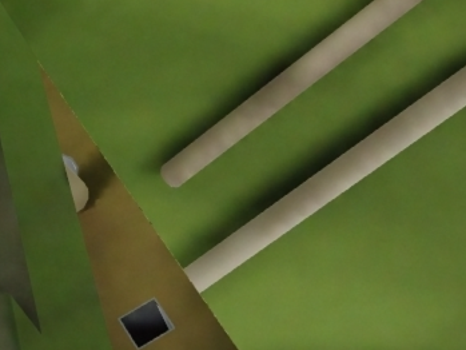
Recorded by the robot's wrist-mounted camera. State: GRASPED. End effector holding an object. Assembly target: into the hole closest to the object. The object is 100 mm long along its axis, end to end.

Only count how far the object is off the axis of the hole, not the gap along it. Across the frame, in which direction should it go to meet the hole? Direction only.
left

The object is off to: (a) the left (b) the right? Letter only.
b

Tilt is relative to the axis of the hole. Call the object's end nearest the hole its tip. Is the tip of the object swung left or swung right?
It's swung right.

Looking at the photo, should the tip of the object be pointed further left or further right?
It should be pointed further left.

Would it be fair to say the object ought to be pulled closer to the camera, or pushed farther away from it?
pushed

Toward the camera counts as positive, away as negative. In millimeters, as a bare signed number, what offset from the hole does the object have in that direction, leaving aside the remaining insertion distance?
4.7

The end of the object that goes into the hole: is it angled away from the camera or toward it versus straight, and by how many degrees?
Away from the camera, 8.6°

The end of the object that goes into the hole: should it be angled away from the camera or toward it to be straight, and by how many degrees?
Toward the camera, 8.6°
